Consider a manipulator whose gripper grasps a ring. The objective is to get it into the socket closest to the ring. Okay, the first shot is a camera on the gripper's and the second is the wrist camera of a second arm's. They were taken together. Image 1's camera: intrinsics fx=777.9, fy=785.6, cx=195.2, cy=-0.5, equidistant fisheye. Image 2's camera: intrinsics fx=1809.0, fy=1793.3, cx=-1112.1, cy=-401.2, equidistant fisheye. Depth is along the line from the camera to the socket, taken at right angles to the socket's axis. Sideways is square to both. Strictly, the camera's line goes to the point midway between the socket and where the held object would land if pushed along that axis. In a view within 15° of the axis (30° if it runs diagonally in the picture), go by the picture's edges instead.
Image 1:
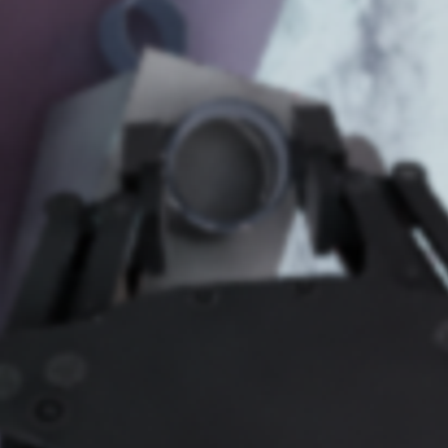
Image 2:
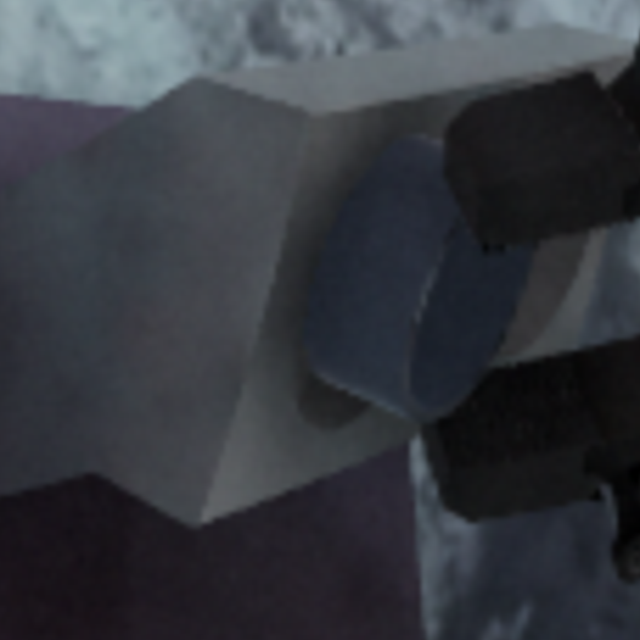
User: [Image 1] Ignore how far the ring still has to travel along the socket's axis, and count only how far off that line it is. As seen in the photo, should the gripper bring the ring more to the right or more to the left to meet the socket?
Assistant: It should bring it more to the left.
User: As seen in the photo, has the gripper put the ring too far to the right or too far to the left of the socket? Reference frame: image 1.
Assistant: It has put it too far to the right.
